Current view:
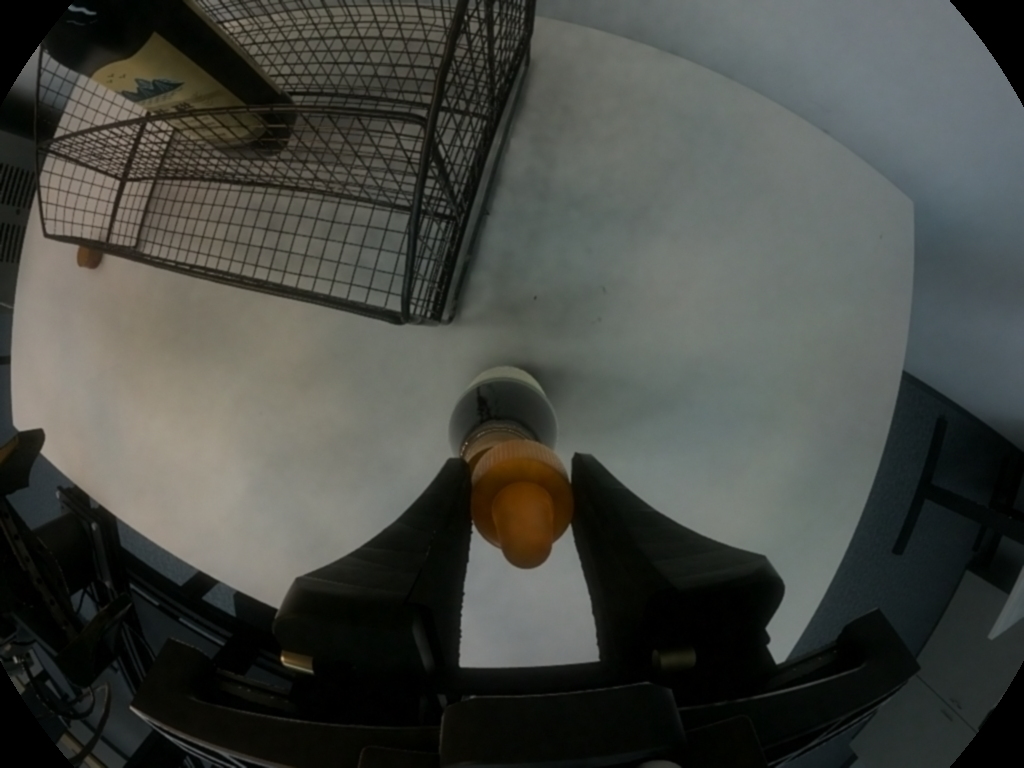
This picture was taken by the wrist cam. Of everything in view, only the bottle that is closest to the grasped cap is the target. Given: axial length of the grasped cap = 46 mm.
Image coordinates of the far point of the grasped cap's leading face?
[519, 528]
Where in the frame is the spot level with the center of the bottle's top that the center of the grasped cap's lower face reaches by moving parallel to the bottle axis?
[519, 481]
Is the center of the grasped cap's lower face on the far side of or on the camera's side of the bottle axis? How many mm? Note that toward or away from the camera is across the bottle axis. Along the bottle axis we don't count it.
0.4 mm to the camera's side
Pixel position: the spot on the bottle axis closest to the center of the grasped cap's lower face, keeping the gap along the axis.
[498, 486]
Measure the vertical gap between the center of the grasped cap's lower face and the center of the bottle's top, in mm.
3.9
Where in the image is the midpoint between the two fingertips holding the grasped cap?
[521, 481]
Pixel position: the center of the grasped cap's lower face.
[519, 485]
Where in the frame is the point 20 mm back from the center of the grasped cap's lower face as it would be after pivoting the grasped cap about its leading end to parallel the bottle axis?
[521, 511]
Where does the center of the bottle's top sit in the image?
[499, 482]
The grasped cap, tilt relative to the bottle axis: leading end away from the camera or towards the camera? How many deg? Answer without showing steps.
1.3 degrees away
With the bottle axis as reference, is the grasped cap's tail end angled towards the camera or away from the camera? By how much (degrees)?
1.3 degrees towards
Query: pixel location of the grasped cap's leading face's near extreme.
[520, 438]
